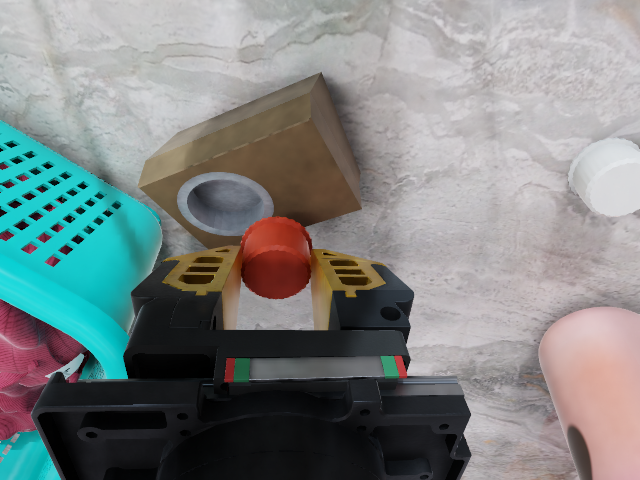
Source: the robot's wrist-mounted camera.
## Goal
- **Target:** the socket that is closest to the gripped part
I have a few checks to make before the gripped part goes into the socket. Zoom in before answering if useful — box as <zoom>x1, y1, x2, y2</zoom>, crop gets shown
<zoom>140, 80, 390, 330</zoom>
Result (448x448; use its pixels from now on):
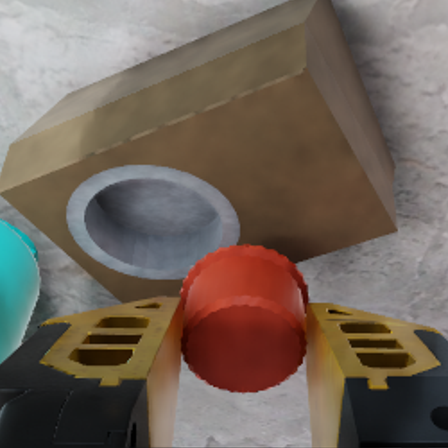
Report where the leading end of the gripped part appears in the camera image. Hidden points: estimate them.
(245, 298)
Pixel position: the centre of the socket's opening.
(154, 227)
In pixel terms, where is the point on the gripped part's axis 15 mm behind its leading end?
(244, 334)
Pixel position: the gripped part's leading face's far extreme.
(238, 348)
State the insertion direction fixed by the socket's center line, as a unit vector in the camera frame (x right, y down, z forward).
[-0.03, -0.79, 0.61]
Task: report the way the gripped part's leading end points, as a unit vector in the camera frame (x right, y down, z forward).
[-0.07, -0.57, 0.82]
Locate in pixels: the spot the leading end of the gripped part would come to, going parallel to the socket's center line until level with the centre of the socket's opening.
(247, 247)
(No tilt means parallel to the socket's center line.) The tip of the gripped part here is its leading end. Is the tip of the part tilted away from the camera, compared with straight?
Yes
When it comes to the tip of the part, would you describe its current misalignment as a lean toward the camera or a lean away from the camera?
Away
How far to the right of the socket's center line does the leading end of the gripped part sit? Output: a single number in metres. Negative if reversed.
+0.0246
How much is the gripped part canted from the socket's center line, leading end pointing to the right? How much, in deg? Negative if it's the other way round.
+1
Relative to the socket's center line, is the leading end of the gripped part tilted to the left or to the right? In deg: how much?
1° right
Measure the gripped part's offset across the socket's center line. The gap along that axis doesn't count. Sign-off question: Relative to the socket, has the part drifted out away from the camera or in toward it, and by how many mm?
Out away from the camera, 4.8 mm
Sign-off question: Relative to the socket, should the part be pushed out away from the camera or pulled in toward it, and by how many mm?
In toward the camera, 4.8 mm
